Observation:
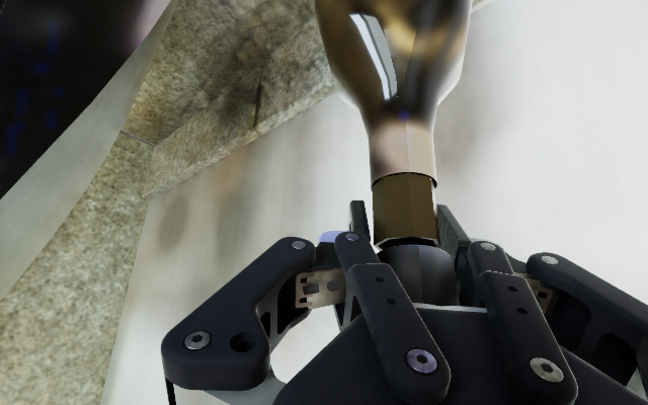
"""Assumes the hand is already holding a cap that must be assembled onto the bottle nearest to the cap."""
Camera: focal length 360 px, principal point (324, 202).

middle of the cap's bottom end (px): (410, 260)
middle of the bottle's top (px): (407, 246)
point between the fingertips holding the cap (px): (394, 219)
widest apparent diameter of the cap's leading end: 83 px
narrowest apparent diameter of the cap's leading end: 32 px
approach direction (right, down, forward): [0.03, -0.92, 0.40]
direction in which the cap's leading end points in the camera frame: [0.07, -0.85, 0.53]
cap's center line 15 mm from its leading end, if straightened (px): (413, 300)
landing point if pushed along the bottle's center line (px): (409, 246)
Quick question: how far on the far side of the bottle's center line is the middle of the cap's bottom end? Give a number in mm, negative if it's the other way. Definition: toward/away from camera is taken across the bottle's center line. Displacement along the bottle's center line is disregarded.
0.4
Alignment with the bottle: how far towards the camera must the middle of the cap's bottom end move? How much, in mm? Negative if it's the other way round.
0.4
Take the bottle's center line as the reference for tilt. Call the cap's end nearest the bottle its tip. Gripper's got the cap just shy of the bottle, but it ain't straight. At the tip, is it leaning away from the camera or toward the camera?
Away
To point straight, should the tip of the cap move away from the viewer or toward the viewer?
toward
